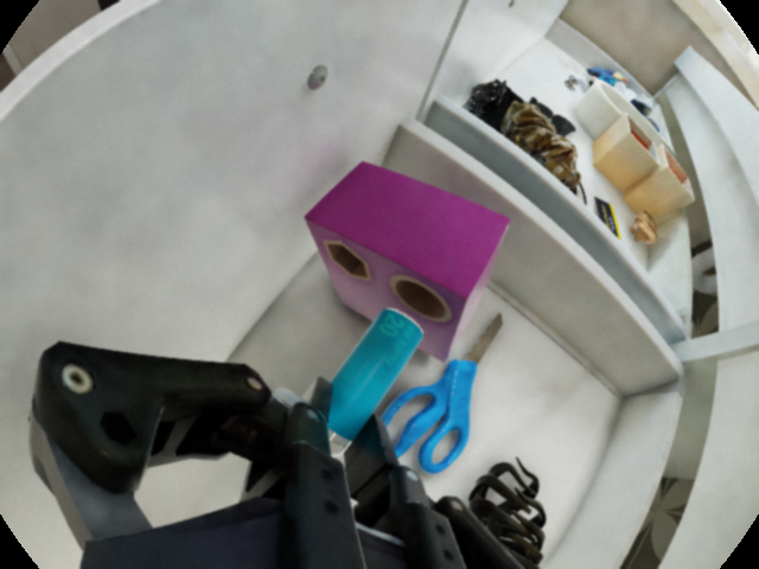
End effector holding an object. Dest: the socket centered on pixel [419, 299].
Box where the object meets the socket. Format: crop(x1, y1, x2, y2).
crop(300, 250, 510, 460)
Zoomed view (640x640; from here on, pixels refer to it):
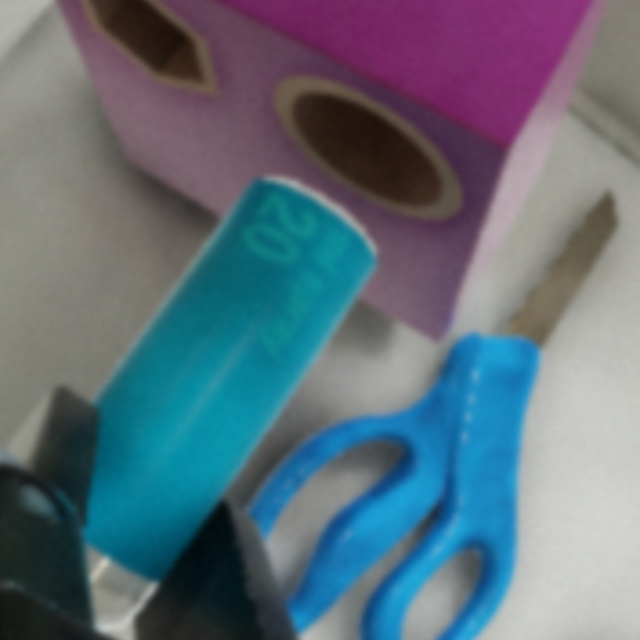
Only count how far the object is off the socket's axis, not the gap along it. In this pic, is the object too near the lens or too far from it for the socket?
Too far
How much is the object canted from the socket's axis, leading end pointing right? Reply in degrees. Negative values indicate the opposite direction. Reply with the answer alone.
0
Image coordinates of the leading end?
(318, 216)
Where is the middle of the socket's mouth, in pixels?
(365, 151)
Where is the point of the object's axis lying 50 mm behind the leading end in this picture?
(129, 486)
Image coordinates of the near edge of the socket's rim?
(387, 119)
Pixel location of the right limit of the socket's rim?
(438, 201)
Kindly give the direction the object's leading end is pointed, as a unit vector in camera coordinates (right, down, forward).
[0.56, -0.75, 0.35]
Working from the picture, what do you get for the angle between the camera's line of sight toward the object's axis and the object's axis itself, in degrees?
72 degrees
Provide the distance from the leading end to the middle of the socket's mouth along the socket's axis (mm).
7 mm
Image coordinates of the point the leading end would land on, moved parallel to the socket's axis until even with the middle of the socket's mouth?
(341, 183)
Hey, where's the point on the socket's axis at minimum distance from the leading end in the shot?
(341, 187)
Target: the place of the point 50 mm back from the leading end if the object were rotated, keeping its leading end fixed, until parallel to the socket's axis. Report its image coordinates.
(128, 485)
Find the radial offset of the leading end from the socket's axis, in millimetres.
16 mm
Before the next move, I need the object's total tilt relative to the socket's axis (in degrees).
1 degree
